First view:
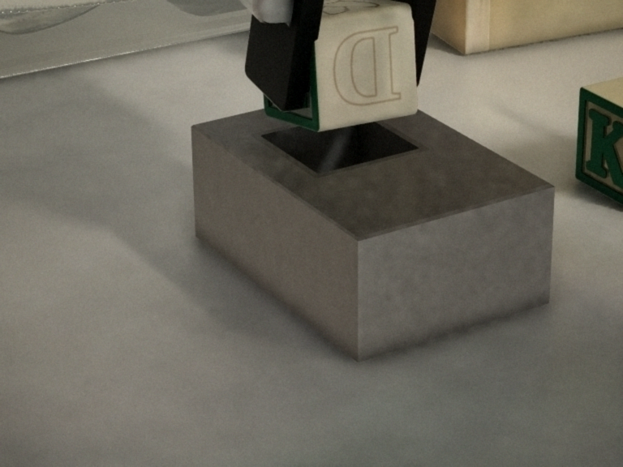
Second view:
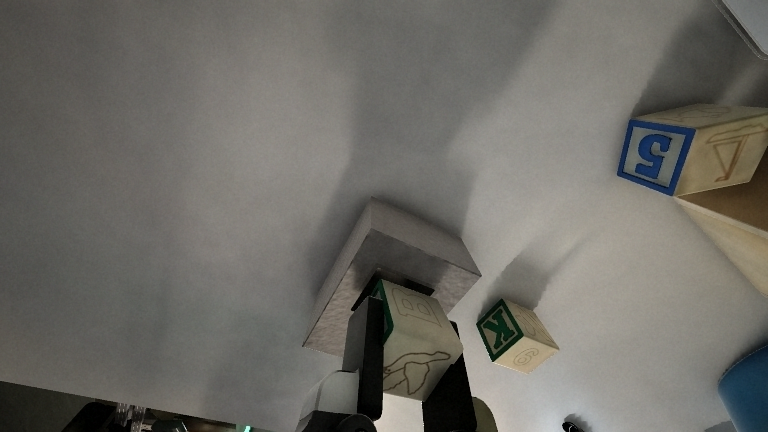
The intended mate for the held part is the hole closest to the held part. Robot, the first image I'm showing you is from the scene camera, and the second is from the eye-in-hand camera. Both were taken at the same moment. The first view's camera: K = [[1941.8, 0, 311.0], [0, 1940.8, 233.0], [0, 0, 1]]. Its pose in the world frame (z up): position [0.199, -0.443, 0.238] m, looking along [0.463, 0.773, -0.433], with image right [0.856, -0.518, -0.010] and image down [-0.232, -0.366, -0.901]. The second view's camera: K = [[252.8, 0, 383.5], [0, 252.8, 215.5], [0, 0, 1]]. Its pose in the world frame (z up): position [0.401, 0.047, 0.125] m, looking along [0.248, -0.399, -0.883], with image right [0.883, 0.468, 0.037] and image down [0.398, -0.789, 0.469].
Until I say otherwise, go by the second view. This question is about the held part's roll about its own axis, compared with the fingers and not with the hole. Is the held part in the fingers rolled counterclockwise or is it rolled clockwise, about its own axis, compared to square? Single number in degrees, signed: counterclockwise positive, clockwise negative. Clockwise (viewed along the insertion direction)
-2
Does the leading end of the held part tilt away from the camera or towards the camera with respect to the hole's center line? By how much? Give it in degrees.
Away, 7°
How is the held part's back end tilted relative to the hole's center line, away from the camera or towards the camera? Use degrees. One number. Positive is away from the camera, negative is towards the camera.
-7
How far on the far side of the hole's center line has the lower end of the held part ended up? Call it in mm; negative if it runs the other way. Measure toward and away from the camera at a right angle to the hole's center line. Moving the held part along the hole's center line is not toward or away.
0
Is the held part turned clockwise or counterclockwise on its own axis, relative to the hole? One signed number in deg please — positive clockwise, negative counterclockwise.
1
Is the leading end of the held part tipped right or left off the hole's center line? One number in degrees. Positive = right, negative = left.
-8
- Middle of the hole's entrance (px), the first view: [339, 141]
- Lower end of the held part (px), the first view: [340, 115]
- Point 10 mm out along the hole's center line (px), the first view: [338, 107]
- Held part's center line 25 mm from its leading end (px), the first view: [335, 22]
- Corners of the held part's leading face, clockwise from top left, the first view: [263, 115], [360, 98], [418, 114], [318, 133]
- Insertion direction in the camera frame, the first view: [0.01, 0.90, 0.43]
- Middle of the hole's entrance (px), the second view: [392, 300]
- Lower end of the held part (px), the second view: [394, 312]
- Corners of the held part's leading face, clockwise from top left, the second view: [380, 276], [437, 297], [406, 343], [351, 327]
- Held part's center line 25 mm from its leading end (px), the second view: [407, 358]
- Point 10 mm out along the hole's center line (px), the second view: [393, 316]
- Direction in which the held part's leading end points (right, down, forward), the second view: [-0.16, -0.34, 0.93]
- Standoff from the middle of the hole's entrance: 7 mm
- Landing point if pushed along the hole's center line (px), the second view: [393, 300]
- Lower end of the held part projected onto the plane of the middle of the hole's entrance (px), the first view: [340, 141]
